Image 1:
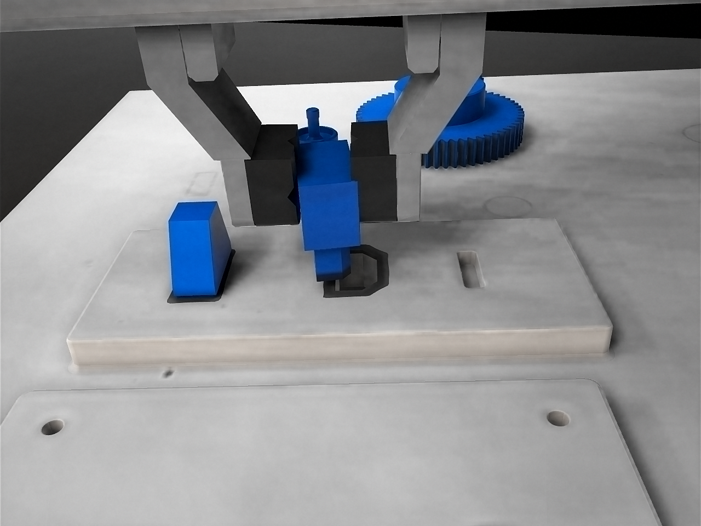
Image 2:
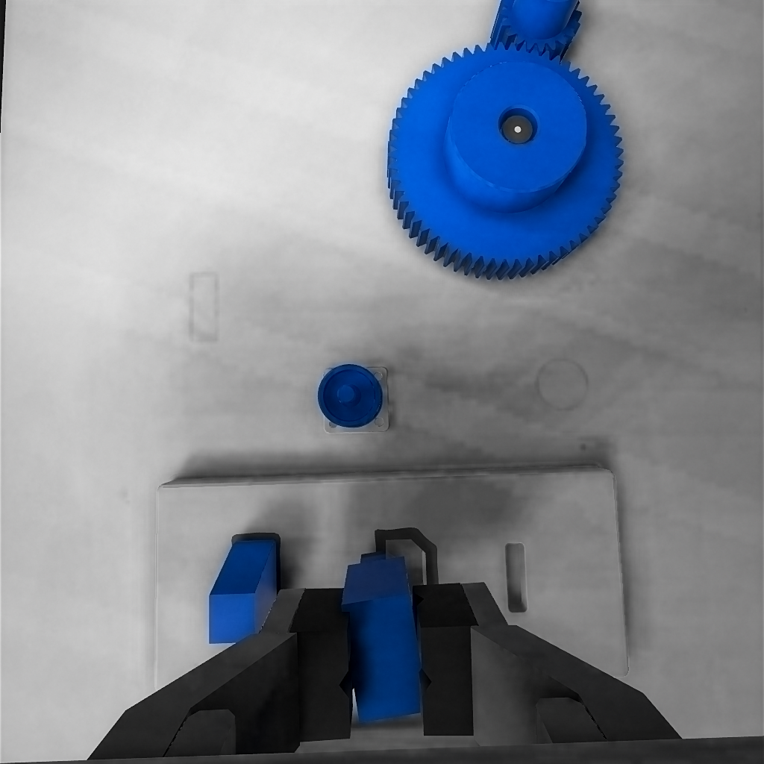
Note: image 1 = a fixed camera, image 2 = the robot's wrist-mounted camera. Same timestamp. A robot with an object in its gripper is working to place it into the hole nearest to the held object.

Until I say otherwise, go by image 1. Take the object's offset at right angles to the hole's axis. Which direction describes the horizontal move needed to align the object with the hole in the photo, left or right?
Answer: Right
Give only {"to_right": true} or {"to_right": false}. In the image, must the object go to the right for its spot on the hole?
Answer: {"to_right": true}
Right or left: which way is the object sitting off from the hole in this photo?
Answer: left
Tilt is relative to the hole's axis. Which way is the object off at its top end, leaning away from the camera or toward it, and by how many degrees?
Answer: Toward the camera, 4°
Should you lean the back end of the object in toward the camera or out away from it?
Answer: away
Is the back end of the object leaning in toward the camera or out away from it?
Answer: toward
